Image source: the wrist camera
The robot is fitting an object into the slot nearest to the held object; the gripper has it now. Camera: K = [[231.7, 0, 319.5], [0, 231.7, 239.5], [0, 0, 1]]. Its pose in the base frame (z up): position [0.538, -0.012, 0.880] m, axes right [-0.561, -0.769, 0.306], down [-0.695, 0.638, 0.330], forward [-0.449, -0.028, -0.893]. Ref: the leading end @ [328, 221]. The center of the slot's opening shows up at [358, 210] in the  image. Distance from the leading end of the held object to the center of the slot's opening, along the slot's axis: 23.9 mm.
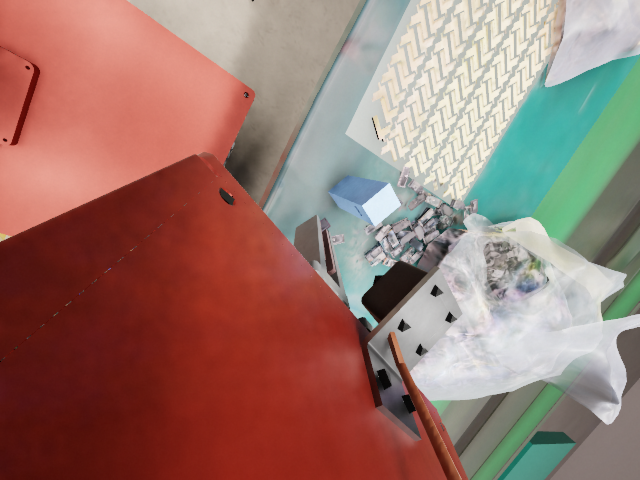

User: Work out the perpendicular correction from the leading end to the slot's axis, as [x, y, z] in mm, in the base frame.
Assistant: [-7.1, 0.0, 5.1]
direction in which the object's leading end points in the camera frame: [0.78, -0.62, 0.00]
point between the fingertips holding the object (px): [313, 230]
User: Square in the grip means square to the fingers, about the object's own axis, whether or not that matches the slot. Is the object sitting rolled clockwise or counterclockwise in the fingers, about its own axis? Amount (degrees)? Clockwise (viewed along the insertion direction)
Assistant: Unclear from this view: somewhere between 45° clockwise and 4° clockwise. A closer look or another angle would help.
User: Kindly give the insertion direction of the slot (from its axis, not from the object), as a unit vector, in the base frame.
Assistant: [0.00, -1.00, 0.00]
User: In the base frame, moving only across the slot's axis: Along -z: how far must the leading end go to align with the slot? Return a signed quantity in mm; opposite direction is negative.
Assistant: -5
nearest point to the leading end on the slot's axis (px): [335, 230]
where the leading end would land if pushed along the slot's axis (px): [351, 202]
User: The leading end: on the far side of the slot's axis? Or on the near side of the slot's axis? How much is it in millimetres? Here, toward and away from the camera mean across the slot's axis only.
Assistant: Unclear from this view: somewhere between 4 mm to the near side and 10 mm to the far side. A closer look or another angle would help.
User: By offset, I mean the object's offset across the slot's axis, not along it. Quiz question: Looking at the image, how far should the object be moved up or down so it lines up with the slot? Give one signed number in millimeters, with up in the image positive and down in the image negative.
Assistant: -9 mm
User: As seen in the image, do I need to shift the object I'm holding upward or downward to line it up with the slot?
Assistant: downward
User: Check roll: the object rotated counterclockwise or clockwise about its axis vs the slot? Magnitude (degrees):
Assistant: Unclear from this view: probably between 30° clockwise and 11° counterclockwise. A closer look or another angle would help.
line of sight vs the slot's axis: 77°
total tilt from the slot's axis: 2°
